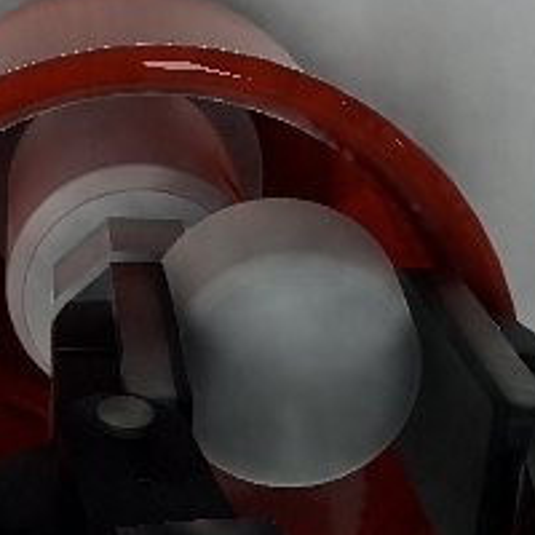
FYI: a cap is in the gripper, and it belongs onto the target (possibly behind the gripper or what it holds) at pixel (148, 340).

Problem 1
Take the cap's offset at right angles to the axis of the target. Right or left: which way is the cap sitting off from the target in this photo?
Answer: right
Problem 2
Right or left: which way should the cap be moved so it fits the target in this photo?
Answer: left
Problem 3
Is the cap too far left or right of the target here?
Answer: right
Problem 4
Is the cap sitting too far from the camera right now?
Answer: No
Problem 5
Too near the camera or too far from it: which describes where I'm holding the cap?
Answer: Too near the camera.
